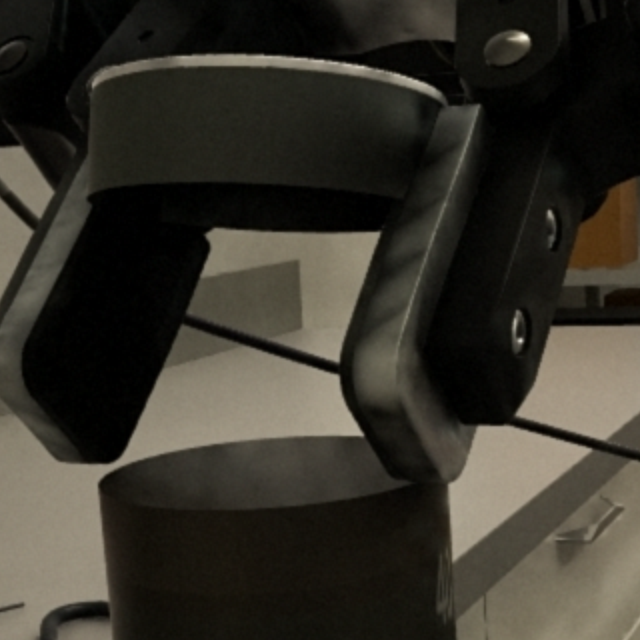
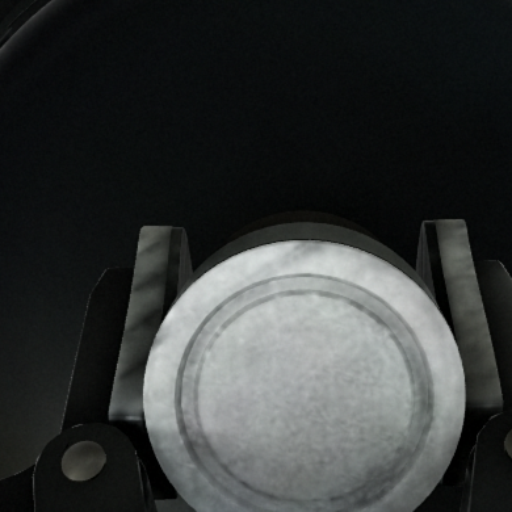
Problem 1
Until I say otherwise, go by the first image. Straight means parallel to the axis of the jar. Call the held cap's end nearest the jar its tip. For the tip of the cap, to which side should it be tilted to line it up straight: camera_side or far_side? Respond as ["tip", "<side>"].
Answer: ["tip", "far_side"]
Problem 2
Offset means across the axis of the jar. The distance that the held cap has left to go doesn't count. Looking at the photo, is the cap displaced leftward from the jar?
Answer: No
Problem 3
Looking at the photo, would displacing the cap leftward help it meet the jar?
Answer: Yes
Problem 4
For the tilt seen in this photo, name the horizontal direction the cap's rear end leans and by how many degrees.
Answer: Right, 6°
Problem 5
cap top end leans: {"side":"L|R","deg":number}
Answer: {"side":"R","deg":6}
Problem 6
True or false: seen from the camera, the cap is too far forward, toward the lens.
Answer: False
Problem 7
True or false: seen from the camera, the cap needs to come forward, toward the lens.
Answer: True
